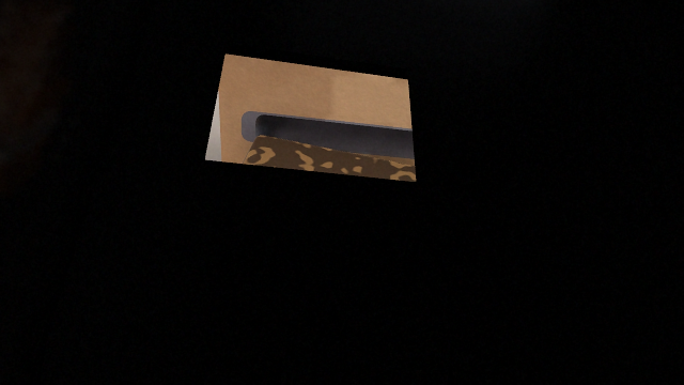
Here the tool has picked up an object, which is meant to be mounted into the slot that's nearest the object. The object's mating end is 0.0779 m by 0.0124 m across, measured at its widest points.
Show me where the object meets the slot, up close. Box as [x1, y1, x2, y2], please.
[140, 0, 500, 360]
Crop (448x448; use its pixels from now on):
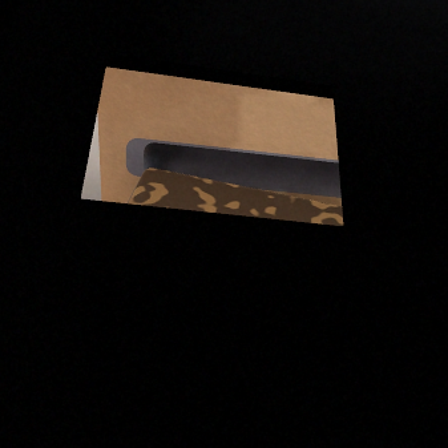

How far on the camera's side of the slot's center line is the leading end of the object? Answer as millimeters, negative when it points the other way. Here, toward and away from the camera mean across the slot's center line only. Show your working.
Leading end at (256, 199), slot at (255, 170)
Gap along the axis ≈ 14.6 mm
Pushed straight in, it lands at (255, 174)
Its miss has a component of 4.6 px away from the camera
Scale that way ≈ 2.33 px/mm
Offset = 4.6 / 2.33 = 2.0 mm
So: -2.0

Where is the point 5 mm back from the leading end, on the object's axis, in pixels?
(254, 207)

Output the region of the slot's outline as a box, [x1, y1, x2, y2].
[143, 141, 368, 197]

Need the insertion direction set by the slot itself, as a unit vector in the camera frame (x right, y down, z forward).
[-0.02, -0.65, 0.76]
